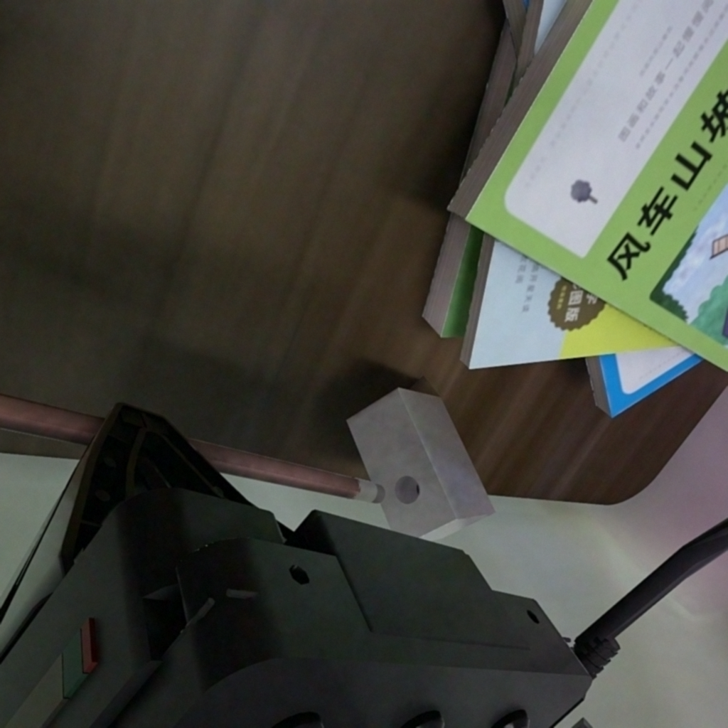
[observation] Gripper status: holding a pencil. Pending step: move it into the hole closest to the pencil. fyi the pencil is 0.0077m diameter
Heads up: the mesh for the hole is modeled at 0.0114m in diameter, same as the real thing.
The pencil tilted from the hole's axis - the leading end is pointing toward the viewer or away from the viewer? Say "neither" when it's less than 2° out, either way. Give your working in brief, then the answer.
If it were straight, the pencil would be seen about 30° from end-on
It's seen about 39° from end-on
Its tail end leans 39 - 30 = 9° away from the viewer, so its leading end points toward the viewer
Answer: toward

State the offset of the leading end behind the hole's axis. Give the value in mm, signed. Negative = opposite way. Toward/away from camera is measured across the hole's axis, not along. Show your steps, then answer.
Leading end at [379, 494], hole at [406, 489]
Gap along the axis ≈ 31.6 mm
Pushed straight in, it lands at [418, 491]
Its miss has a component of 11.1 px toward the viewer
Scale that way ≈ 2.17 px/mm
Offset = 11.1 / 2.17 = 5.1 mm
Answer: -5.1

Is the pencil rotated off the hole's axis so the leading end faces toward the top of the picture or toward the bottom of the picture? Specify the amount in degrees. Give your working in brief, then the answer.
Leading end at [379, 494]
50 mm back along its center line: [277, 471]
If it were straight, that would be at [293, 500]
The difference has a component of 30.5 px toward the top of the picture
At about 3.4 px/mm, that's 30.5 / 3.4 = 9.0 mm
Its tail end leans asin(9.0 / 50) = 10° that way, so its leading end points toward the bottom of the picture
Answer: 10° down

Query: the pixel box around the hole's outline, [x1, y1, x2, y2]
[394, 475, 419, 504]

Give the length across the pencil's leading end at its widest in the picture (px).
19

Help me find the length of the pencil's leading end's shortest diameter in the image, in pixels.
15

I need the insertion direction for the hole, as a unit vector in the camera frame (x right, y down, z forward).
[0.53, 0.14, 0.84]

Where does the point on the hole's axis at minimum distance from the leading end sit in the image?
[367, 492]
